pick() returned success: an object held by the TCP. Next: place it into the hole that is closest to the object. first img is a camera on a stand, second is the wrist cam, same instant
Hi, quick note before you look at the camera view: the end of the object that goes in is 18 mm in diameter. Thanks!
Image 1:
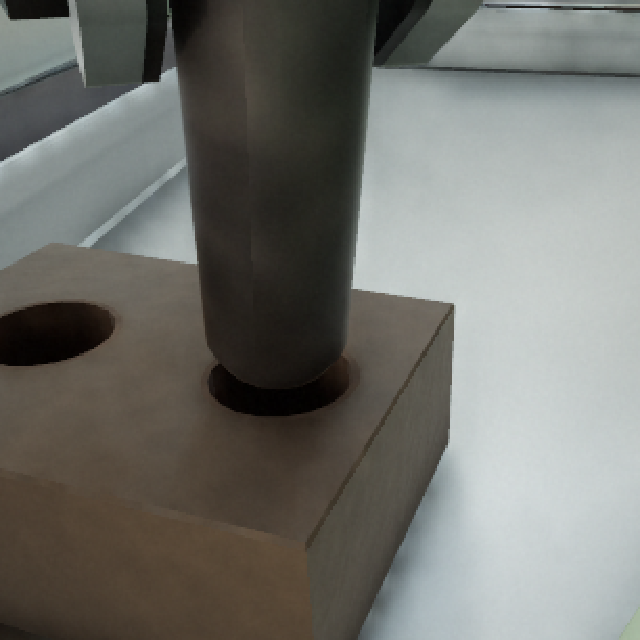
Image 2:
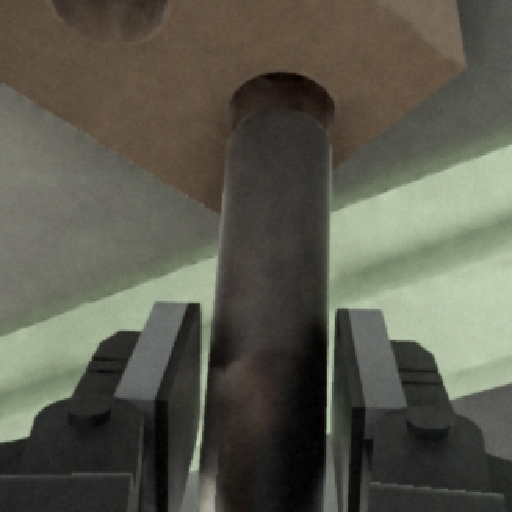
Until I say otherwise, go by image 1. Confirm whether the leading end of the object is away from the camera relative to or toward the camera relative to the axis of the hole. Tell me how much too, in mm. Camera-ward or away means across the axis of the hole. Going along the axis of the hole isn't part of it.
0.0 mm

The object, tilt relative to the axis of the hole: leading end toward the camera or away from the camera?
away

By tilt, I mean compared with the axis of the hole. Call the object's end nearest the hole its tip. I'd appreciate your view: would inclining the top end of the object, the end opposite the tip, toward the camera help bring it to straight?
No

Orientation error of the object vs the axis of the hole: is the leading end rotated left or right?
left

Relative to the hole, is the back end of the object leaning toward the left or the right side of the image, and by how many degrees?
Toward the right side, 3 degrees
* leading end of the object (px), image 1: (277, 346)
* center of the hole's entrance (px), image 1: (281, 375)
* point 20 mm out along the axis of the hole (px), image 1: (269, 233)
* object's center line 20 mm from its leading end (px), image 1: (277, 219)
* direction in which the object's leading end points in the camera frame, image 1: [-0.11, 0.67, 0.73]
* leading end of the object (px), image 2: (280, 131)
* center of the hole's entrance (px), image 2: (281, 114)
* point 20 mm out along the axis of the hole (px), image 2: (277, 194)
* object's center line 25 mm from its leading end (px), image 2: (273, 263)
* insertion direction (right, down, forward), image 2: [0.05, -0.72, 0.69]
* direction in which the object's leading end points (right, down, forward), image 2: [0.05, -0.89, 0.46]
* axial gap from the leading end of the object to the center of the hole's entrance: 4.6 mm
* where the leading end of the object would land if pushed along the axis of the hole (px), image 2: (281, 114)
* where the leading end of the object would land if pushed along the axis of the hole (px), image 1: (280, 376)
